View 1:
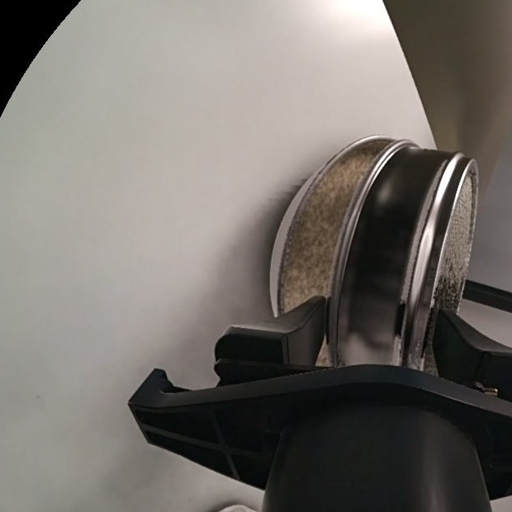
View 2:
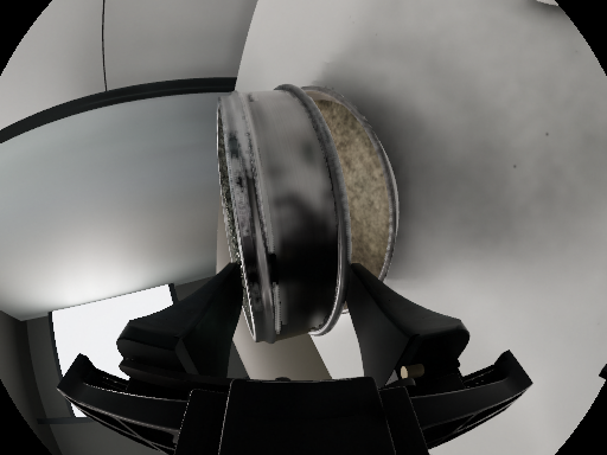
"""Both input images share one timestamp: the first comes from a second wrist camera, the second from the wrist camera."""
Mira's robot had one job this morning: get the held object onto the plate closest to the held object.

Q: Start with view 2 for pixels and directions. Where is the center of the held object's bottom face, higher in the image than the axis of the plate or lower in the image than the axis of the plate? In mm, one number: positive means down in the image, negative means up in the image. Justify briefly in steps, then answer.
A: Leading end at (285, 212), plate at (298, 204)
Gap along the axis ≈ 21.0 mm
Pushed straight on, it lands at (305, 208)
Its miss has a component of 4.5 px down in the image
Scale that way ≈ 1.09 px/mm
Offset = 4.5 / 1.09 = 4.1 mm
Answer: 4.1
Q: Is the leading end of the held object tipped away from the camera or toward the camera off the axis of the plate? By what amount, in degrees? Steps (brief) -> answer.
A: If it were straight, the held object would be seen about 64° from end-on
It's seen about 74° from end-on
Its tail end leans 74 - 64 = 10° away from the camera, so its leading end points toward the camera
Answer: toward, 10°
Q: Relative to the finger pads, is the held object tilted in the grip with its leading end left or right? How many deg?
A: right, 70°
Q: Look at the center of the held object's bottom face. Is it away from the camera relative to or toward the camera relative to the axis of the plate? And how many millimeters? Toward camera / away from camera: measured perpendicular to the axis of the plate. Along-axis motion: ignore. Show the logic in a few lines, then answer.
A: View 2: leading end at (285, 212), plate at (298, 204)
View 1: leading end at (392, 277), plate at (377, 267)
Let g be the gap along the axis, d the offset away from view 2's camera, and s the offset downward in view 2
s ≈ 4.2 mm
In view 2 it looks 12.7 mm out along the axis: 0.87 g + 0.5 d - 0.01 s = 12.7
In view 1 it looks 4.3 mm across the axis (down is positive): -0.67 d - 0.74 s = 4.3
Solving: g = 21.0 mm, d = -11.1 mm
Answer: toward, 11.1 mm
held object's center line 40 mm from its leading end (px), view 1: (442, 287)
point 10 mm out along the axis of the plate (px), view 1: (387, 270)
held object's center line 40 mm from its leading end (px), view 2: (238, 219)
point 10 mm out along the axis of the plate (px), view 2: (289, 206)
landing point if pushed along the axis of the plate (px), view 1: (369, 271)
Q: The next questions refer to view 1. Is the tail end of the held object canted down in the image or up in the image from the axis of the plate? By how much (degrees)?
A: up, 5°
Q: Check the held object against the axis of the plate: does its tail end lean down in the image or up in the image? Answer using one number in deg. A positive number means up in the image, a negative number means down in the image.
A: 5
